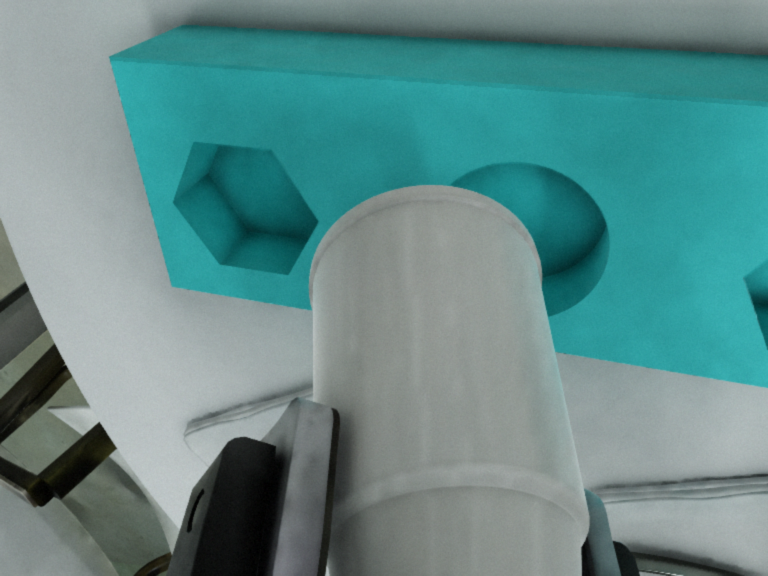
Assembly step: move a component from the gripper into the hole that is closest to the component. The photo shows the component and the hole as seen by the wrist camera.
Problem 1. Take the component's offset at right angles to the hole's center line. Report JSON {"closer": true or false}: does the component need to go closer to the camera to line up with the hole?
{"closer": false}
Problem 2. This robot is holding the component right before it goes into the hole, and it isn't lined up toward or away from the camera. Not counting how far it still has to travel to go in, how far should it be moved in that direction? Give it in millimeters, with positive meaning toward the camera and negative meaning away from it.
-10.8 mm
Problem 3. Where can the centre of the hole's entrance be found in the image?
(513, 247)
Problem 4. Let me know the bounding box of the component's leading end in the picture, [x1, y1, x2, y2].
[310, 183, 538, 362]
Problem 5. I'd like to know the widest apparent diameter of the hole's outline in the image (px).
185
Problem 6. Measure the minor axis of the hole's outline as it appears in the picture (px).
157
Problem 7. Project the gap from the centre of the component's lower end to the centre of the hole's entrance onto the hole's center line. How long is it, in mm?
40.4 mm
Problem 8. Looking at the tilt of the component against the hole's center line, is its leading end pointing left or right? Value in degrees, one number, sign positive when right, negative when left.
-18
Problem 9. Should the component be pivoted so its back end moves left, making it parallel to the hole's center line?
yes
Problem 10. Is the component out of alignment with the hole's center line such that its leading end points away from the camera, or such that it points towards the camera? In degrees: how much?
2° towards
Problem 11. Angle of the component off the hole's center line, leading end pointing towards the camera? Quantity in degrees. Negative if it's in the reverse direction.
2
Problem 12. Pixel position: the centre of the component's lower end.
(424, 284)
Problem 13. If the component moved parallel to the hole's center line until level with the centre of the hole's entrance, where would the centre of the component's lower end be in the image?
(461, 193)
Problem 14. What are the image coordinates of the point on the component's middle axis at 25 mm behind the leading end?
(434, 380)
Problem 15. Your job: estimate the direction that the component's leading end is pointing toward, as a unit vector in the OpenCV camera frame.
[-0.02, -0.65, 0.76]
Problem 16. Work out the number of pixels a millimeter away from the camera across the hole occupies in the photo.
3.4
